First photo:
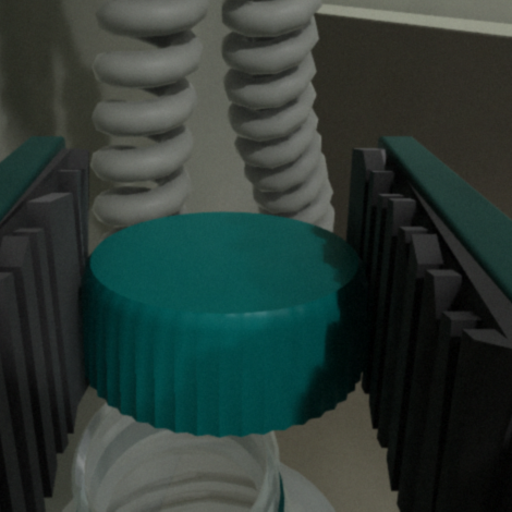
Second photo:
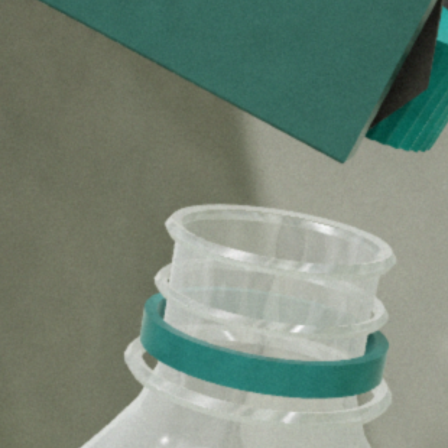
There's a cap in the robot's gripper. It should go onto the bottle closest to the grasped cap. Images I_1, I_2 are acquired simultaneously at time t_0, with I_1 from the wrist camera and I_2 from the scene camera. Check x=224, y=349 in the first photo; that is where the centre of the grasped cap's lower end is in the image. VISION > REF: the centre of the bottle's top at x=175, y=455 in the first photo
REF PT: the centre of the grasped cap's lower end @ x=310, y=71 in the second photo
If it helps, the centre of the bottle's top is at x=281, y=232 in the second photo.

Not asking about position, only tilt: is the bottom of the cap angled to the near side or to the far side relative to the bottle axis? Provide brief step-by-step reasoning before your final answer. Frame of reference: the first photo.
If it were straight, the cap would be seen about 38° from end-on
It's seen about 60° from end-on
Its tail end leans 60 - 38 = 22° to the far side, so its bottom points to the near side
=> near side

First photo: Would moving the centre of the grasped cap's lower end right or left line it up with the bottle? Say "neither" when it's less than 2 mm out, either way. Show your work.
Bottom at x=224, y=349, bottle at x=175, y=455
Gap along the axis ≈ 20.4 mm
Pushed straight on, it lands at x=227, y=442
Its miss has a component of 52.5 px right
Scale that way ≈ 7.42 px/mm
Offset = 52.5 / 7.42 = 7.1 mm
=> left

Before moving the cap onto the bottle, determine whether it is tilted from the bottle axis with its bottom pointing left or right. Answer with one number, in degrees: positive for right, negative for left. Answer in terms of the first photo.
-3

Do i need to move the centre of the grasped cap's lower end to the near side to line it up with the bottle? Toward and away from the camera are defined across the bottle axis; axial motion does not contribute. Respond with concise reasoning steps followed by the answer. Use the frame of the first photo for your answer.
The first photo: bottom at x=224, y=349, bottle at x=175, y=455
The second photo: bottom at x=310, y=71, bottle at x=281, y=232
Let g be the gap along the axis, d the offset away from the first photo's camera, and s the offset to the right in the first photo
s ≈ 7.1 mm
In the first photo it looks 10.4 mm out along the axis: 0.49 g + 0.87 d - 0.07 s = 10.4
In the second photo it looks 18.4 mm out along the axis: 0.98 g - 0.03 d - 0.22 s = 18.4
Solving: g = 20.4 mm, d = 1.0 mm
=> yes
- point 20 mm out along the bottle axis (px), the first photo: x=163, y=364
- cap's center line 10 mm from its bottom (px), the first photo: x=224, y=269
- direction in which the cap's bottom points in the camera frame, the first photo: [-0.01, 0.96, 0.29]
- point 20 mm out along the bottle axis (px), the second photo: x=309, y=67
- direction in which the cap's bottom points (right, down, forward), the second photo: [-0.48, 0.79, 0.38]
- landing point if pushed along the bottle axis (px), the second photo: x=280, y=246
